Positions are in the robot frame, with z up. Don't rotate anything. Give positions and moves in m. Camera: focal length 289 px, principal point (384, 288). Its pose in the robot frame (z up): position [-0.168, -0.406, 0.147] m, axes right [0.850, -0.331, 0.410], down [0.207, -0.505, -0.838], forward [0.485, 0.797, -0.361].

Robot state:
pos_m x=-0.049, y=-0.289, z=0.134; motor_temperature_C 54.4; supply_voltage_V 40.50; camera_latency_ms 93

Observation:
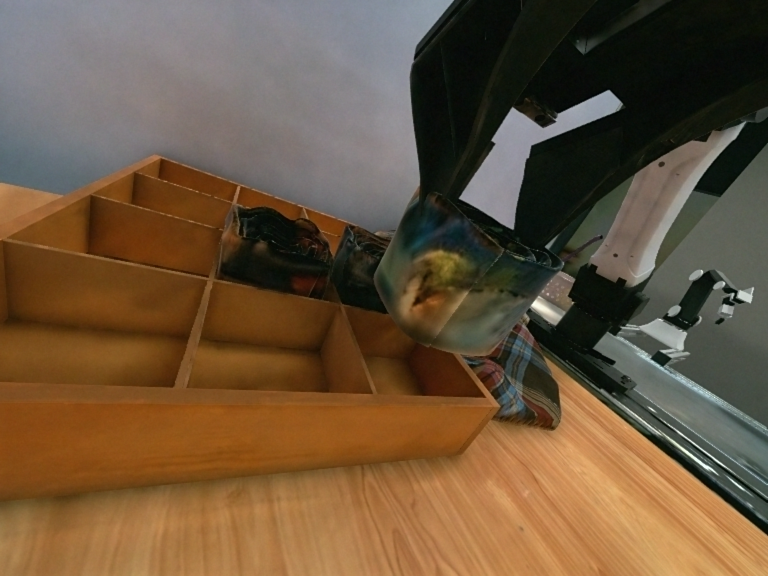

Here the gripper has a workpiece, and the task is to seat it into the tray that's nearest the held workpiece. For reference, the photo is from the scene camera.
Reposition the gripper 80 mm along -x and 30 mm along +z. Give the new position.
x=-0.129, y=-0.289, z=0.164
